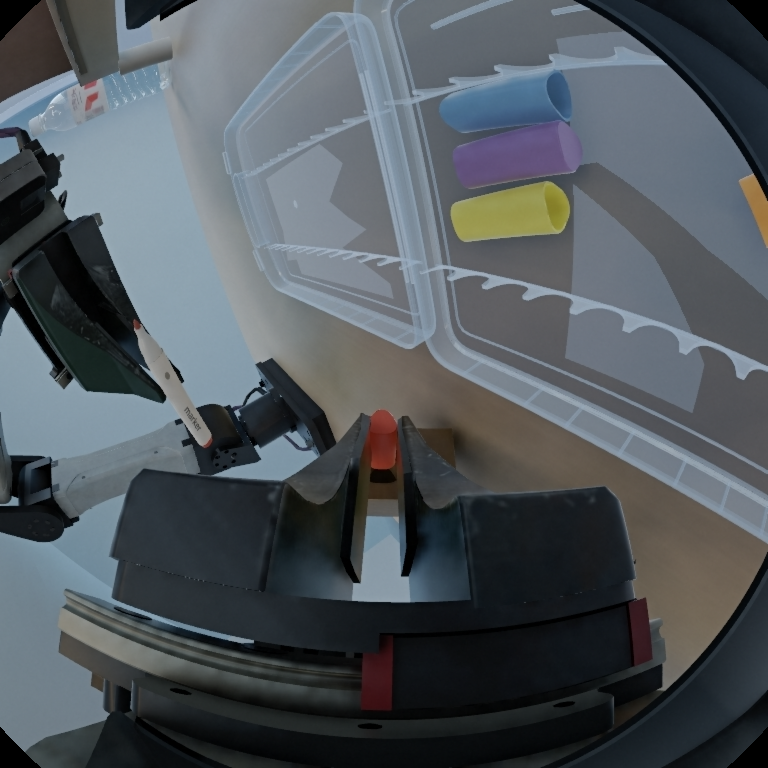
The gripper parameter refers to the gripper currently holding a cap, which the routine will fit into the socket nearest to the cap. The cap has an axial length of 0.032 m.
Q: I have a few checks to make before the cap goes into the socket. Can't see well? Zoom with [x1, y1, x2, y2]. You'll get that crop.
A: [340, 410, 440, 510]
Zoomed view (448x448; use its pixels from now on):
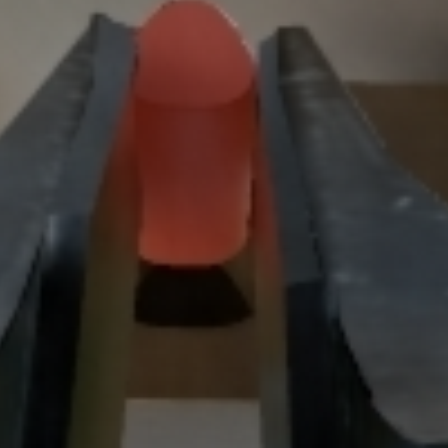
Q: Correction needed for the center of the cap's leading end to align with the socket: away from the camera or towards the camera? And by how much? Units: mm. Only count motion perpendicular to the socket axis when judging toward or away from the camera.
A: Towards, 2.1 mm
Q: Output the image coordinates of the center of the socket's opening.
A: (186, 259)
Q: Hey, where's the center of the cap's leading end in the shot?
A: (186, 217)
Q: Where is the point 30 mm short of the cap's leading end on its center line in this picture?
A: (187, 69)
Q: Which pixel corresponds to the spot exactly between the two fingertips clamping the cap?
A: (193, 14)
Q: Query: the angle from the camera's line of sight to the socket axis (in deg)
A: 25 degrees
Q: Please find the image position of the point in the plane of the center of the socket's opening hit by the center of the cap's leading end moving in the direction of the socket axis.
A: (186, 242)
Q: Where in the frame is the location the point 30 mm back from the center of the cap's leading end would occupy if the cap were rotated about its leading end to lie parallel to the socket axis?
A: (185, 67)
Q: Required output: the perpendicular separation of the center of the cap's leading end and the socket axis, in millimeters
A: 2.1 mm
